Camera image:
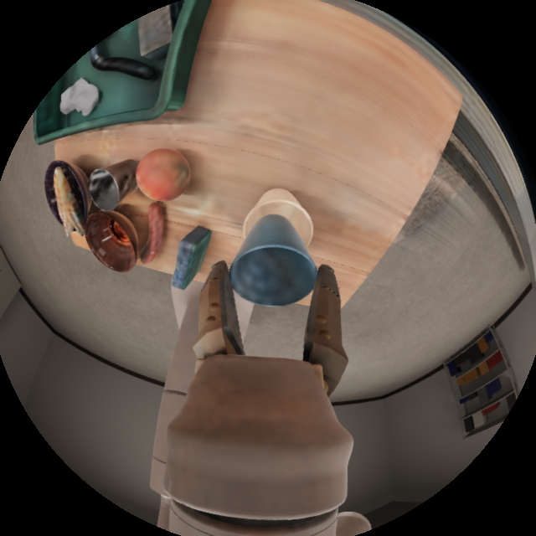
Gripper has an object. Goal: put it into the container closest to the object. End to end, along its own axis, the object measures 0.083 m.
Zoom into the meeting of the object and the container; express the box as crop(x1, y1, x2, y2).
crop(210, 110, 380, 280)
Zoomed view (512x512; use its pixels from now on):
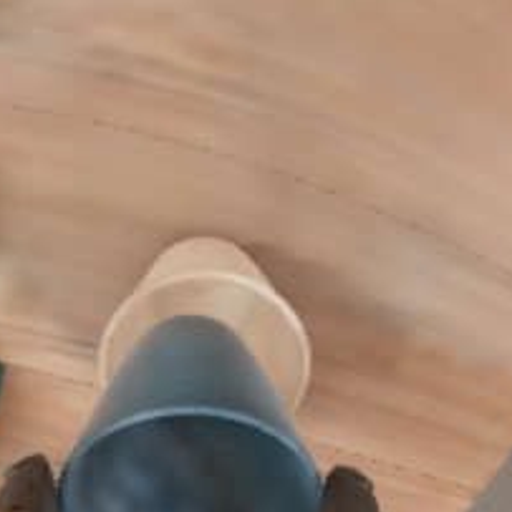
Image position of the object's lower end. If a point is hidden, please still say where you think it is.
(190, 364)
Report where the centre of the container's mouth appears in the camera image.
(204, 372)
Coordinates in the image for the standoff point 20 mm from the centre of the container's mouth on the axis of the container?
(204, 398)
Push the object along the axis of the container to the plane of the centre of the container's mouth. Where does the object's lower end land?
(191, 361)
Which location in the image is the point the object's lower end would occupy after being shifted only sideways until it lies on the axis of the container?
(204, 375)
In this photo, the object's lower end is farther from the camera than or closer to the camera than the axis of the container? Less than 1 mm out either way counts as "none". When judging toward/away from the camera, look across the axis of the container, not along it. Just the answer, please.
closer
